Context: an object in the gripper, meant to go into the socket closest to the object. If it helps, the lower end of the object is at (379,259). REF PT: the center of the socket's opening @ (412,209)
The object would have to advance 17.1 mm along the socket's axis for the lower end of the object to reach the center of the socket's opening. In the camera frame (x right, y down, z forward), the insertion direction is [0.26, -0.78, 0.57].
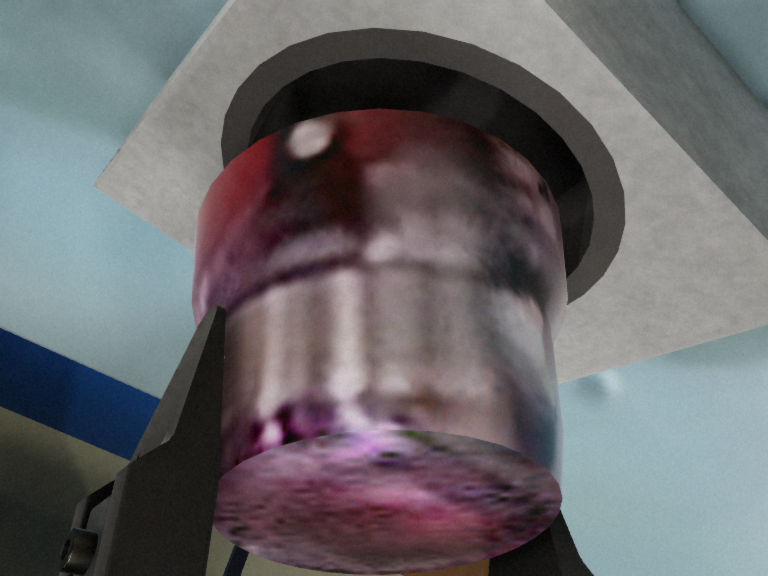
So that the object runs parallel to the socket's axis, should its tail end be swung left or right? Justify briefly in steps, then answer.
Leading end at (379,259)
50 mm back along its center line: (383,458)
If it were straight, that would be at (309,457)
The difference has a component of 70.2 px right
At about 5.34 px/mm, that's 70.2 / 5.34 = 13.1 mm
Its tail end leans asin(13.1 / 50) = 15° that way, so its leading end points left
So: left

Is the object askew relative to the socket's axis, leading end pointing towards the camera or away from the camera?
away

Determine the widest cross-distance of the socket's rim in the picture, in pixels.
355 px

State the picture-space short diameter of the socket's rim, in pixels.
240 px

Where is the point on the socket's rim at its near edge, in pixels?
(461,71)

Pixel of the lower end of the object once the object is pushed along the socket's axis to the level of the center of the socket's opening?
(397,206)
